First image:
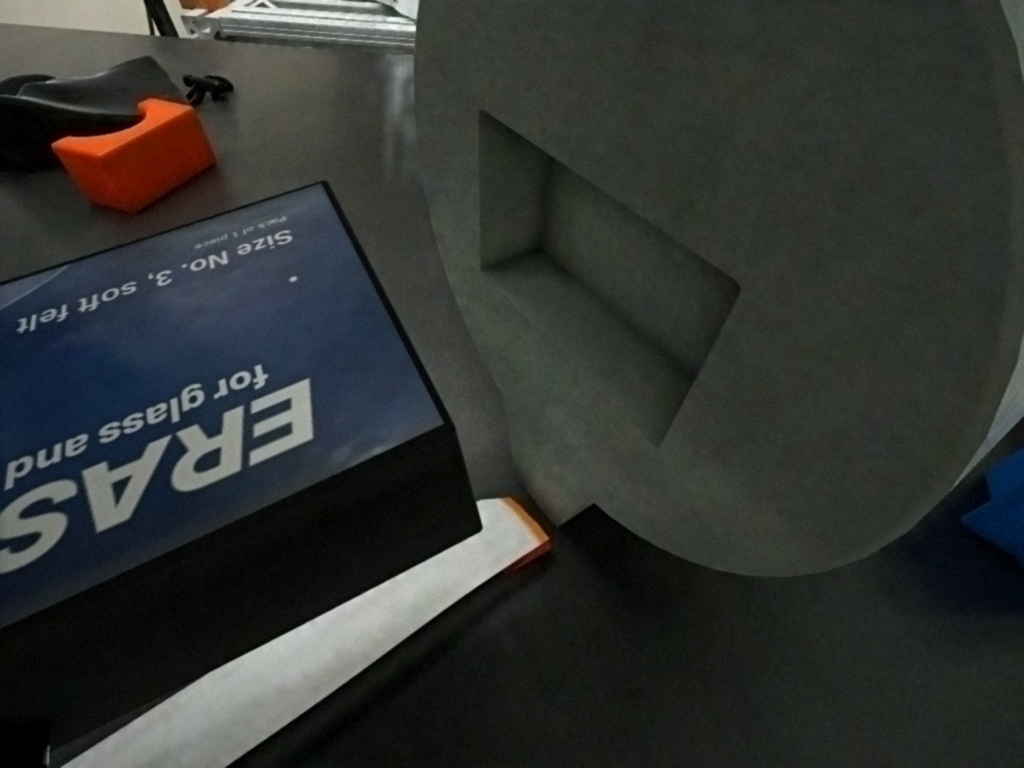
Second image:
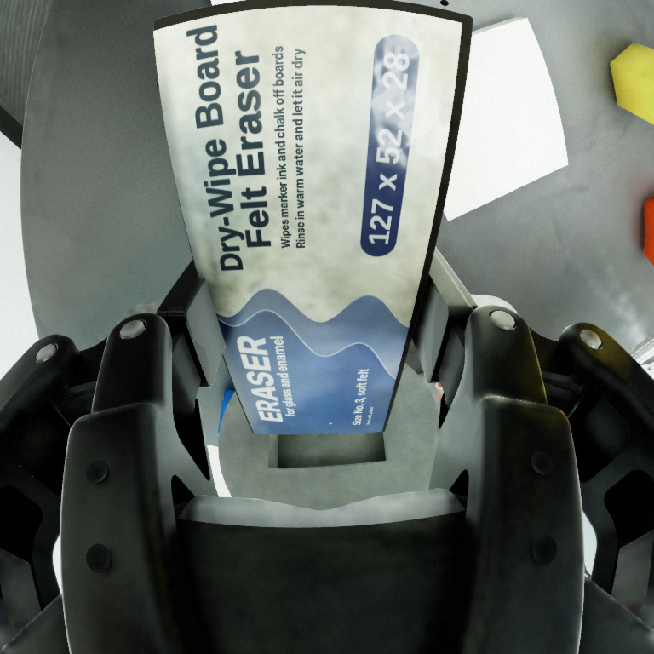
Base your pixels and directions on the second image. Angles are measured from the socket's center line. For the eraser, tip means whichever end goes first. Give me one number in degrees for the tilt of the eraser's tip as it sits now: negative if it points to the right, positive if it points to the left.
+8°

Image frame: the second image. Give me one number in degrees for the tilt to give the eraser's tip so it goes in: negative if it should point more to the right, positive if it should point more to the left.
-8°

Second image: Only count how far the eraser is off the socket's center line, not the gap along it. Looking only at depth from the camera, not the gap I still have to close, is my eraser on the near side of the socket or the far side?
It's on the far side.

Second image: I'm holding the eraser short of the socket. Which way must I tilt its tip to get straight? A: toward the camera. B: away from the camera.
B

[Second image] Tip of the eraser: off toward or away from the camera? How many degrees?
Toward, 4°
